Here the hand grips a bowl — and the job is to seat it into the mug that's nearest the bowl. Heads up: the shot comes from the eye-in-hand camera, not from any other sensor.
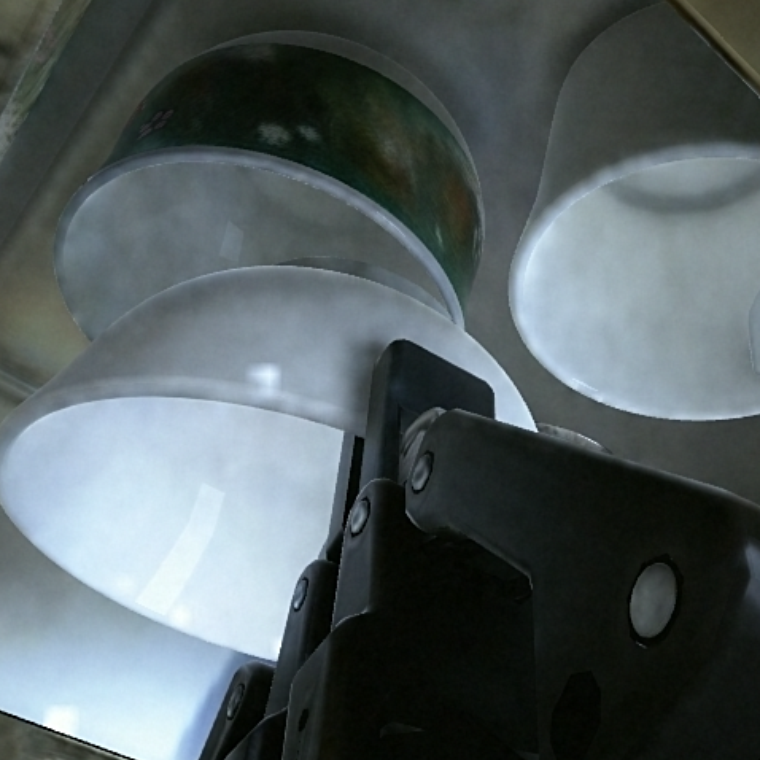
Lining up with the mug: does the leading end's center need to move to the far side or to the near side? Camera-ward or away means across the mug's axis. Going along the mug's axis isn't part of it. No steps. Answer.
Far side
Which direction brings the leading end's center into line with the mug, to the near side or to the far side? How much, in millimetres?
18.9 mm to the far side
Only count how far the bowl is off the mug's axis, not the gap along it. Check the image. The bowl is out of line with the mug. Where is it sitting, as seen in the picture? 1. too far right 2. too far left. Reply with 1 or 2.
1
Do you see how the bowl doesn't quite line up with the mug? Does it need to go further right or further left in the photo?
It needs to go further left.
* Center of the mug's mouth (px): (257, 325)
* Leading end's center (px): (350, 339)
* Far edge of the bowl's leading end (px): (324, 400)
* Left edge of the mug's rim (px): (60, 257)
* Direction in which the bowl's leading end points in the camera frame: [0.17, -0.73, 0.66]
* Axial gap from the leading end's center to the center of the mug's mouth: 9.2 mm
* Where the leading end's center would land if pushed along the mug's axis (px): (358, 315)
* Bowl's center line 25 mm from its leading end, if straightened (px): (327, 414)
